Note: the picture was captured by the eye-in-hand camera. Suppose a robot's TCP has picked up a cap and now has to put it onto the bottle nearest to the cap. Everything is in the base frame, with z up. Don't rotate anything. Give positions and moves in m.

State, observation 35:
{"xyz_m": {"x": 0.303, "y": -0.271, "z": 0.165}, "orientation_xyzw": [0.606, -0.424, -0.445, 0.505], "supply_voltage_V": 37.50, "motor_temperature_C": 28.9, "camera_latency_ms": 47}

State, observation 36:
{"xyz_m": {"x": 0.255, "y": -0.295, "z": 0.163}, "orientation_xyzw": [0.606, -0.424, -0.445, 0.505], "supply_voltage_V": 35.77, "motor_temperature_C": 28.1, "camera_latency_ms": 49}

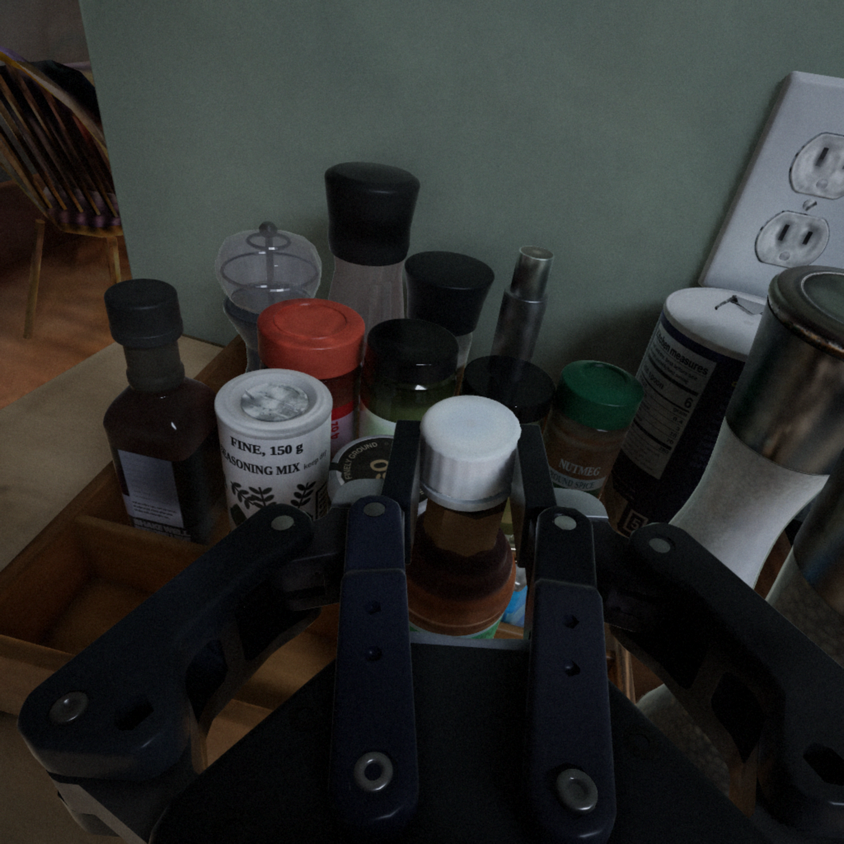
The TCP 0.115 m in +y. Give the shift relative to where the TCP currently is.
{"x": 0.000, "y": 0.115, "z": 0.000}
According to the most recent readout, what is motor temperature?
28.1 C
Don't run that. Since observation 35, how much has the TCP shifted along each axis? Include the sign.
{"x": -0.048, "y": -0.024, "z": -0.002}
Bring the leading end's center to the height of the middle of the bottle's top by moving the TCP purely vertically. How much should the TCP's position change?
{"x": 0.000, "y": 0.000, "z": -0.006}
